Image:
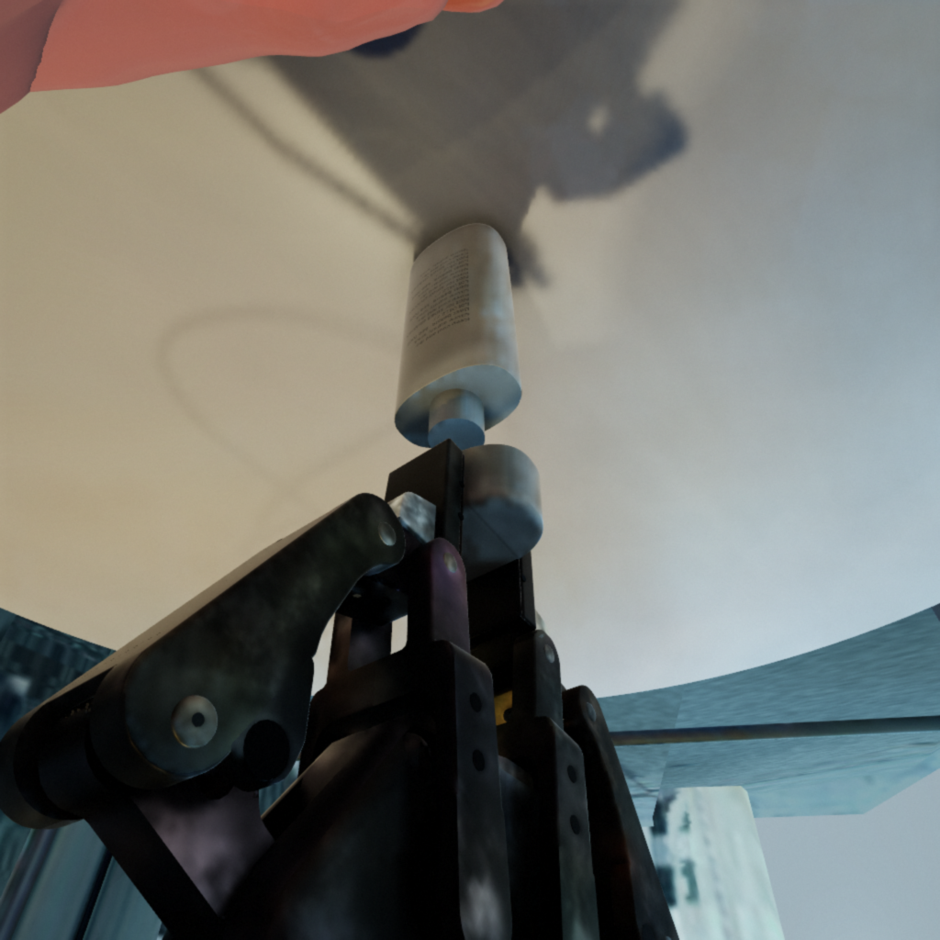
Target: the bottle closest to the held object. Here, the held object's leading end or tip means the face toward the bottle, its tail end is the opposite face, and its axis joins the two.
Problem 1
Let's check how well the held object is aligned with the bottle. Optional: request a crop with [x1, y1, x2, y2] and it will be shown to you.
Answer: [370, 380, 590, 600]
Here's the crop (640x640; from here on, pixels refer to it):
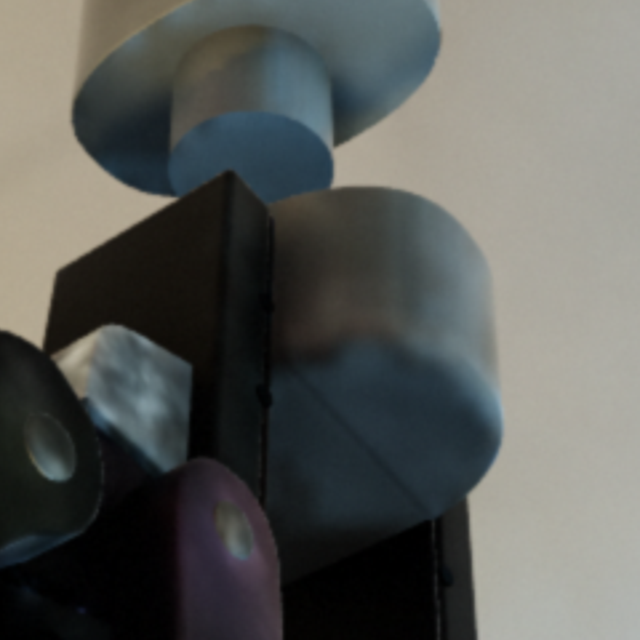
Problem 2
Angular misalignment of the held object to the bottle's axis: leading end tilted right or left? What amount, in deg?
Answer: 2.9° right
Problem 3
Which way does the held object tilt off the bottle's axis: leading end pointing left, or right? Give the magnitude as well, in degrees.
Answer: 2.9° right
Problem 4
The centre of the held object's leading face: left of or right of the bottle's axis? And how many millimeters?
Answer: 2 mm right
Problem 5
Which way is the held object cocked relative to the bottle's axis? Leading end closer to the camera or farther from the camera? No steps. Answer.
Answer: Farther
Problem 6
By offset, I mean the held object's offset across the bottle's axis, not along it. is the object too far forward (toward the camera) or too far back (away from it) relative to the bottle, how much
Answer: too far forward, 2 mm
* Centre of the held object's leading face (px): (272, 331)
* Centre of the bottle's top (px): (251, 172)
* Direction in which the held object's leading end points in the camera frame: [0.04, -0.64, 0.77]
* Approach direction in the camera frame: [-0.01, -0.74, 0.67]
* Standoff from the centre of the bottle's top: 24 mm
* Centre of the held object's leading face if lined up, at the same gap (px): (251, 343)
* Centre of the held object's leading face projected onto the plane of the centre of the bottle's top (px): (270, 159)
